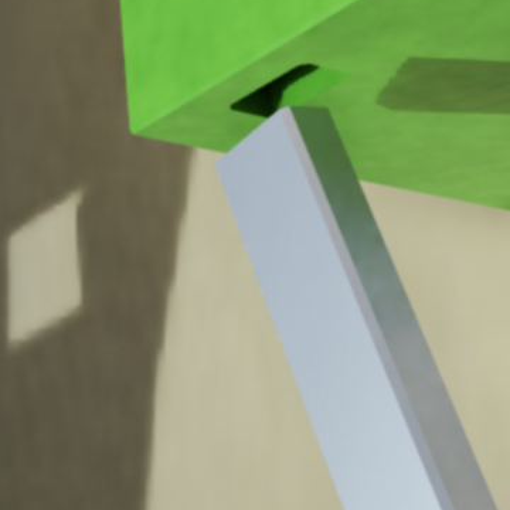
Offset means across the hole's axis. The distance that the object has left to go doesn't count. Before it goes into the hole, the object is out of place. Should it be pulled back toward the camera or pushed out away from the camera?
Pushed out
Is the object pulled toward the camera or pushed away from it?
pulled
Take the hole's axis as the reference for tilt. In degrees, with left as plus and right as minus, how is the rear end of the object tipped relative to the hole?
-14°
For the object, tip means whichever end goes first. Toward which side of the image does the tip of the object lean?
Left
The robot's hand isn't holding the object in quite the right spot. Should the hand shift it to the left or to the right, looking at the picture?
It should shift it to the right.
